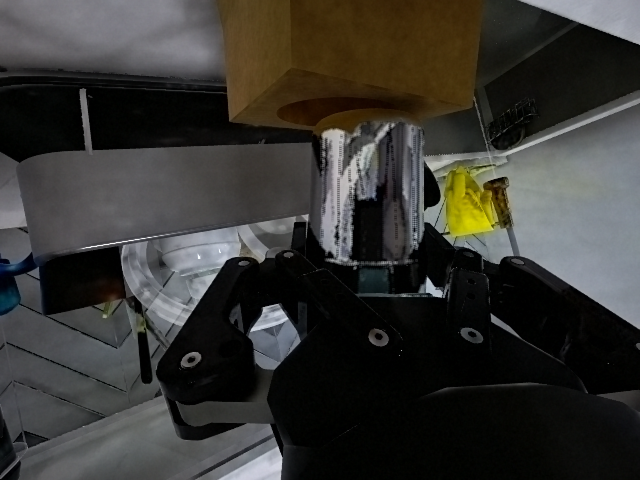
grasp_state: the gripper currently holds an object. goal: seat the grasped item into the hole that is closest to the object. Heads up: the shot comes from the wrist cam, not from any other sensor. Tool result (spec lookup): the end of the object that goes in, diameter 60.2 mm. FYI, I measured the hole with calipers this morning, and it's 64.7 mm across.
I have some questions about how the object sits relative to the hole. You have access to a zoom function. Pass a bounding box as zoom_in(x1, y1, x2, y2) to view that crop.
zoom_in(200, 30, 530, 360)
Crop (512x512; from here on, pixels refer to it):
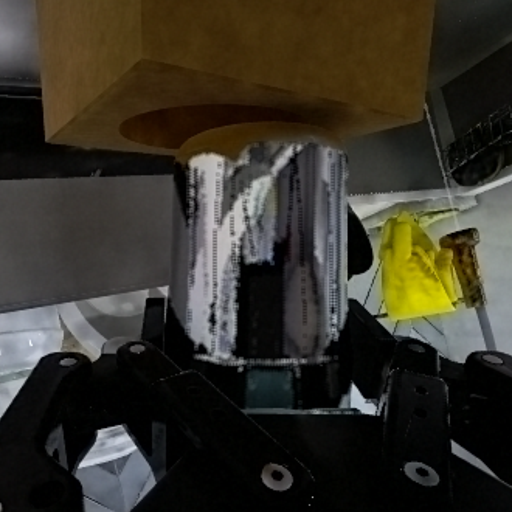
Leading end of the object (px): (258, 145)
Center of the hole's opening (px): (213, 132)
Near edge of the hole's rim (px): (207, 104)
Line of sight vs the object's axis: 75°
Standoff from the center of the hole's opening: 4.8 mm
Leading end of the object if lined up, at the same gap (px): (212, 147)
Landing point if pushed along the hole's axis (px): (258, 130)
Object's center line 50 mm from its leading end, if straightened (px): (253, 291)

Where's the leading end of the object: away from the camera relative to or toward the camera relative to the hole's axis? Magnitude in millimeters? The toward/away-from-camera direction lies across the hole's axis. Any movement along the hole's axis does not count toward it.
Unclear from this view: somewhere between 4.0 mm toward and 6.0 mm away. I'd look again from closer, or from another side.

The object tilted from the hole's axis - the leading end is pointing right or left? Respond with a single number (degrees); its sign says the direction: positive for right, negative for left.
0

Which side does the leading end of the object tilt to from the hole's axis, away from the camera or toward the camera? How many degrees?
Away, 4°
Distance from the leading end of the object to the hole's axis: 15.6 mm
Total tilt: 4°
